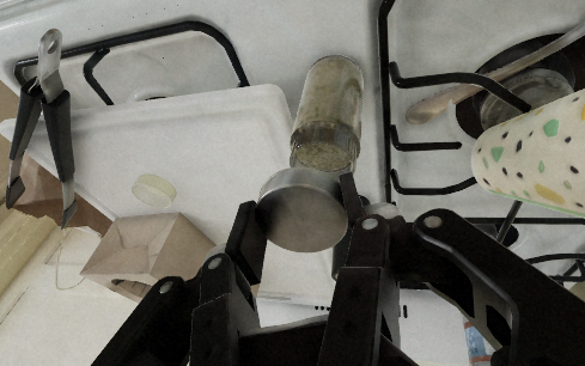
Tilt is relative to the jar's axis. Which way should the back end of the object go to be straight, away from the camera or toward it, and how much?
Away from the camera, 14.2 degrees.
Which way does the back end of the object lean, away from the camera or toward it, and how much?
Toward the camera, 14.2 degrees.
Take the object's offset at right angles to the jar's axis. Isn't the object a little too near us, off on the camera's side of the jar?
Yes
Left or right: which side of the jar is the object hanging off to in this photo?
left
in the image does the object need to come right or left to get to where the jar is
right
